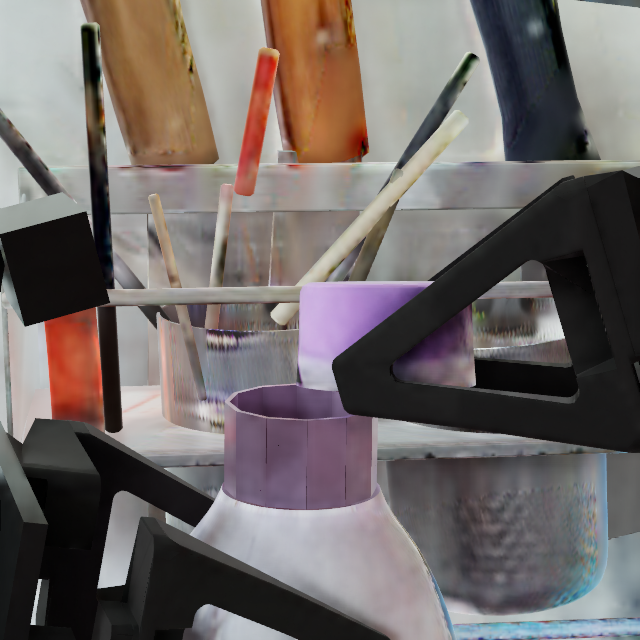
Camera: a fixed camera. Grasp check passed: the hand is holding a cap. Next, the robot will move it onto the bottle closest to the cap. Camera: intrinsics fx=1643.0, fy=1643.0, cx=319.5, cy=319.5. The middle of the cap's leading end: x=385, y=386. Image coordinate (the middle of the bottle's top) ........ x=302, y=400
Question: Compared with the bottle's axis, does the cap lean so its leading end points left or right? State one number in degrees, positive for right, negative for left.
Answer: 1.0

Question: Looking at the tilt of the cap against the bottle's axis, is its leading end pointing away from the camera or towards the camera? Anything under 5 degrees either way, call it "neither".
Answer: Towards

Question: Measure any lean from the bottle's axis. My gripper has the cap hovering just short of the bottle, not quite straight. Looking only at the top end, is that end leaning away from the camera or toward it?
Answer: Away from the camera.

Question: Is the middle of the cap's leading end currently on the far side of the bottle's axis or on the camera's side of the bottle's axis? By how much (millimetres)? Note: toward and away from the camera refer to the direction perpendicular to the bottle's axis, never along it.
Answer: Camera's side, 6.9 mm

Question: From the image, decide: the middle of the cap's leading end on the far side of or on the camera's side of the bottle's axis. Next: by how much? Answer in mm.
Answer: Camera's side, 6.9 mm
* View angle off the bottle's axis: 76.0 degrees
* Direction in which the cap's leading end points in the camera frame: [0.00, 1.00, 0.04]
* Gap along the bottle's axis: 6.2 mm
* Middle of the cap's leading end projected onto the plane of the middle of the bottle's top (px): x=385, y=408
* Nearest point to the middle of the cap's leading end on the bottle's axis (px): x=302, y=379
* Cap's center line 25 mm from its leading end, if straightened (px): x=387, y=295
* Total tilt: 8.9 degrees
